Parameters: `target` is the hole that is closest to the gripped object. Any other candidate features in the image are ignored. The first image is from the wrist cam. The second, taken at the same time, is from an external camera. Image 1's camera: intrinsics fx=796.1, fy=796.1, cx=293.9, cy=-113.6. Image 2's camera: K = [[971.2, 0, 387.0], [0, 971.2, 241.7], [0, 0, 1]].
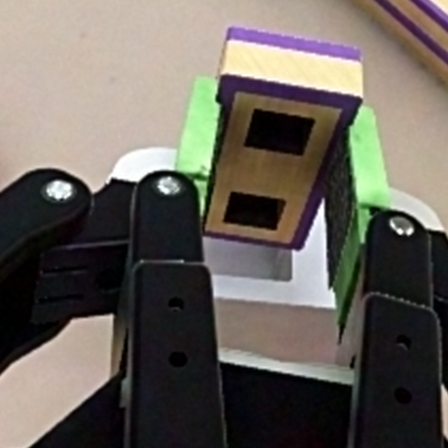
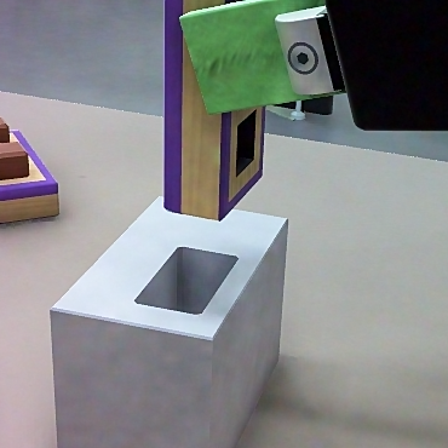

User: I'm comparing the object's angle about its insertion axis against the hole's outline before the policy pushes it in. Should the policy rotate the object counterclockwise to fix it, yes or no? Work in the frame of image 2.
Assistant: Yes.

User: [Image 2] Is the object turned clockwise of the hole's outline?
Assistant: Yes.

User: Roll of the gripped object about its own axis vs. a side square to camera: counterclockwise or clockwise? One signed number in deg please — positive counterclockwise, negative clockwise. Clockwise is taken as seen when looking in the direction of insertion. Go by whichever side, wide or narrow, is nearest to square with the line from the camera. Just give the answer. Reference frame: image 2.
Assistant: -20

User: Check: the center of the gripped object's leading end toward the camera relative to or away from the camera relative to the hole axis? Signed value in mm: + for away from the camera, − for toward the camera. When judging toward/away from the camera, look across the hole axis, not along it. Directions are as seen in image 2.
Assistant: -3.1
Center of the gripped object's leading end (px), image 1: (246, 217)
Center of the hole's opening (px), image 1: (235, 245)
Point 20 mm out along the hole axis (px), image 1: (246, 208)
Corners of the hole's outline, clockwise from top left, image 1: (181, 210), (292, 222), (292, 282), (174, 270)
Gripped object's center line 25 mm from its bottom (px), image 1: (263, 162)
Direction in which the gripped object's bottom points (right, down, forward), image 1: [-0.21, 0.79, 0.58]
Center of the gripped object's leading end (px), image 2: (215, 194)
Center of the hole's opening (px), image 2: (188, 278)
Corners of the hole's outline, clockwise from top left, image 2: (178, 245), (240, 256), (200, 315), (132, 302)
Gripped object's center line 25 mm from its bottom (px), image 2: (217, 103)
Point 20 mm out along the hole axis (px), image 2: (190, 213)
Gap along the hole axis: 27.2 mm
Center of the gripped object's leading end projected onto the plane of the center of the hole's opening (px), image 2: (212, 284)
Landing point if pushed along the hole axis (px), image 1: (231, 268)

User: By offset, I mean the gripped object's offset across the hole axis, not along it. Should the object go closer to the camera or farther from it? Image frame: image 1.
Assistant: Farther

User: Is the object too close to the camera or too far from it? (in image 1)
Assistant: Too close
